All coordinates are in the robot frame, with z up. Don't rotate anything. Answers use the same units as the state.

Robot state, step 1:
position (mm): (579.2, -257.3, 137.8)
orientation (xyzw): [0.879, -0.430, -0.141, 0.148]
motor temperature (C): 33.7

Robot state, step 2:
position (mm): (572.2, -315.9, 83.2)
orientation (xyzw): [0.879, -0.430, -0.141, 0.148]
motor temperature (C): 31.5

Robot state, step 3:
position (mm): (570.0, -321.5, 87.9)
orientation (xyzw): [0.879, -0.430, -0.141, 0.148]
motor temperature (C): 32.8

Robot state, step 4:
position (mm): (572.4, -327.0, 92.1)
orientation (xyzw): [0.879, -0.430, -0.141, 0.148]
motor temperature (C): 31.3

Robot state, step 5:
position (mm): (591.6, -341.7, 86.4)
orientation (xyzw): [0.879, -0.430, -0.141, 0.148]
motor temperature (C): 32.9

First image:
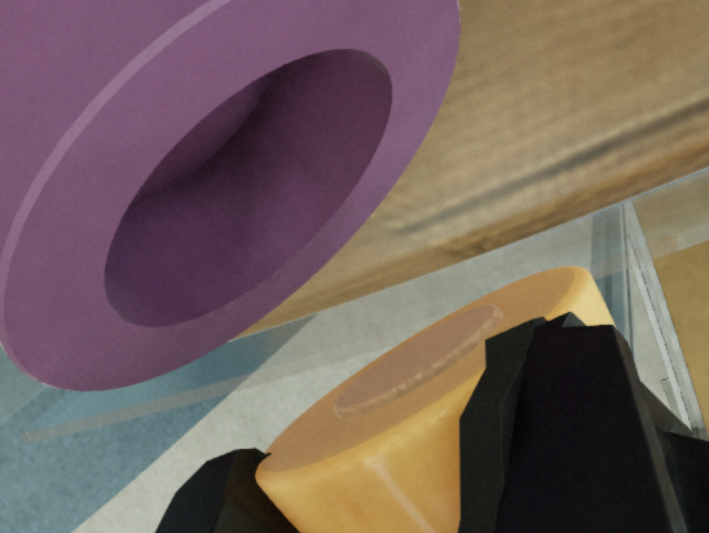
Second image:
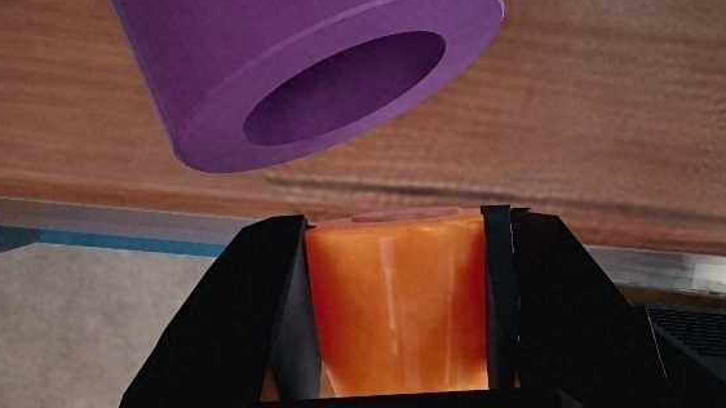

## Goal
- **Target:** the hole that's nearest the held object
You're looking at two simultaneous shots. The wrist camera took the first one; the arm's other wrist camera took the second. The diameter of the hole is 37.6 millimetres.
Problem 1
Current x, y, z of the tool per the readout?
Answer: (591.6, -341.7, 86.4)

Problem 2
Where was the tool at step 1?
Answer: (579.2, -257.3, 137.8)

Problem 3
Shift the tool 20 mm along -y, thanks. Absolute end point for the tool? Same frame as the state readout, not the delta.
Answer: (591.6, -361.7, 86.4)

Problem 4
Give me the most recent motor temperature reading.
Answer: 32.9 C
